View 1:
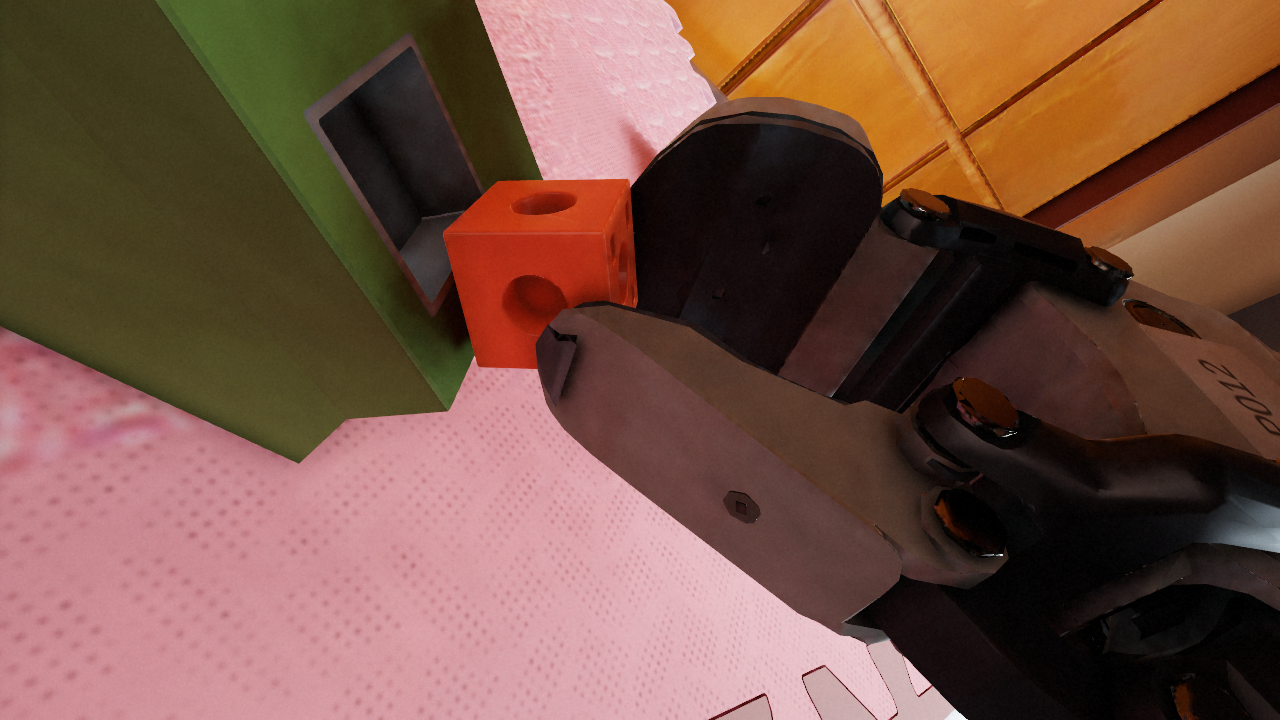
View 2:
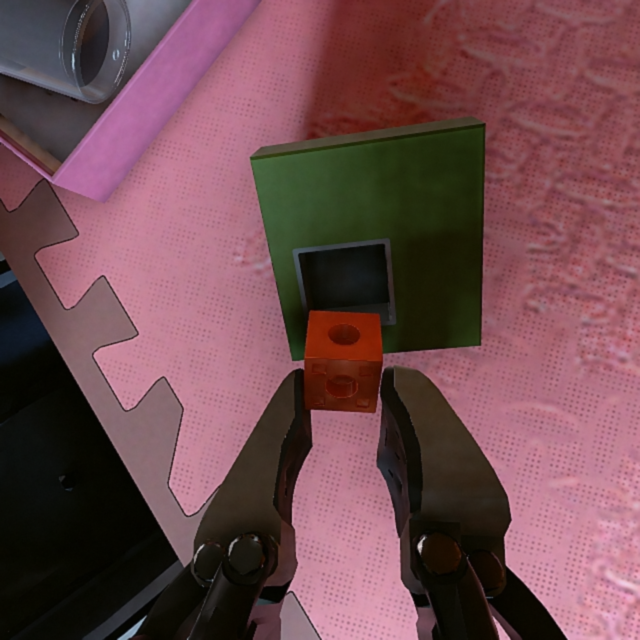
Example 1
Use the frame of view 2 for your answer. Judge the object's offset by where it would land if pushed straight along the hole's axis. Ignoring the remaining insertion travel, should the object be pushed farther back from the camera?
No.

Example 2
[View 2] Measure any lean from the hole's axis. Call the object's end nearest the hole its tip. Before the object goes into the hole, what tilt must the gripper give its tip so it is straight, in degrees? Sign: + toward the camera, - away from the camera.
-9°

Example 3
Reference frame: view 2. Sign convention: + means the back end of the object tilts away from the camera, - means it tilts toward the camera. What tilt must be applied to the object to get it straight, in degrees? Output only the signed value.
-9

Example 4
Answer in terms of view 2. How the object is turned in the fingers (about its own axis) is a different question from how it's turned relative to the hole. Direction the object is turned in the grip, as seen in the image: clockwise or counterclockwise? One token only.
clockwise

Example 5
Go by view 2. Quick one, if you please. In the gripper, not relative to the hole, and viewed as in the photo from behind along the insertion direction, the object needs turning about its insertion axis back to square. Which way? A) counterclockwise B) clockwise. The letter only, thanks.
A

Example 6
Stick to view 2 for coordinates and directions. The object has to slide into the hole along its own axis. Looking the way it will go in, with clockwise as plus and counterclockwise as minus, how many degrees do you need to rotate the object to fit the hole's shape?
-10°

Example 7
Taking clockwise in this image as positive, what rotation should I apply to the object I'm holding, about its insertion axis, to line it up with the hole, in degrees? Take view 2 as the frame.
-10°
